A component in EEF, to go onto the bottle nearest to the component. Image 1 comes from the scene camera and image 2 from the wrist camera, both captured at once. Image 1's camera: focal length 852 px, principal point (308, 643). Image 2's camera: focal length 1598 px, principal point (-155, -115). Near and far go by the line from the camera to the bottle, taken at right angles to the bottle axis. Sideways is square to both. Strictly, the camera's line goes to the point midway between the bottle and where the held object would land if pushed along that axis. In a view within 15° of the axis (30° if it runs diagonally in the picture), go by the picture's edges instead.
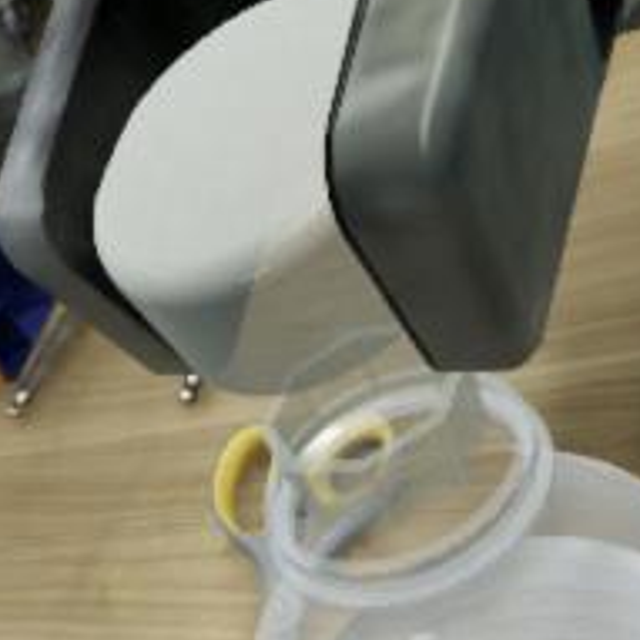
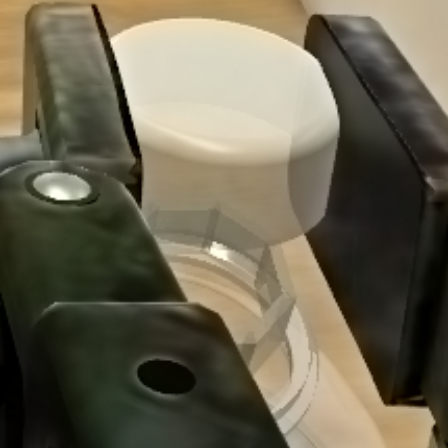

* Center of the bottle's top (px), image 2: (201, 268)

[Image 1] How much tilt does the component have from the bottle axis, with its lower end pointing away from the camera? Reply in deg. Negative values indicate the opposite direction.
11

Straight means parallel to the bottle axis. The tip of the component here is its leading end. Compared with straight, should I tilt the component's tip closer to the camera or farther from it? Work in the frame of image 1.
Closer to the camera.
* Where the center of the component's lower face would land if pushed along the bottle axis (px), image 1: (376, 399)
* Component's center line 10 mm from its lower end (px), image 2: (213, 87)
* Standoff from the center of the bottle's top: 14.6 mm
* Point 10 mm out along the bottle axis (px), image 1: (316, 300)
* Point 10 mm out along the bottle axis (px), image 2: (216, 207)
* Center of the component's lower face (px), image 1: (313, 252)
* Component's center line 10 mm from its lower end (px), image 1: (245, 144)
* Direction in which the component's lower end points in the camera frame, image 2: [-0.01, 0.90, 0.43]
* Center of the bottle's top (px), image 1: (358, 393)
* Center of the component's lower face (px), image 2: (202, 171)

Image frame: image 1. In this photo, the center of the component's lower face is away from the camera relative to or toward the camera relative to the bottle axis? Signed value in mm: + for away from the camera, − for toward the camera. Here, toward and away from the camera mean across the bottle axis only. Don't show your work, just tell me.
-1.9

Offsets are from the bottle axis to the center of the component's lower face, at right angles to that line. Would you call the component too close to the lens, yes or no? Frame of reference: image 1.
Yes
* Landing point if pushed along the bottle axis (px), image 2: (180, 262)

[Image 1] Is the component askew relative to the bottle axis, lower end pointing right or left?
Right
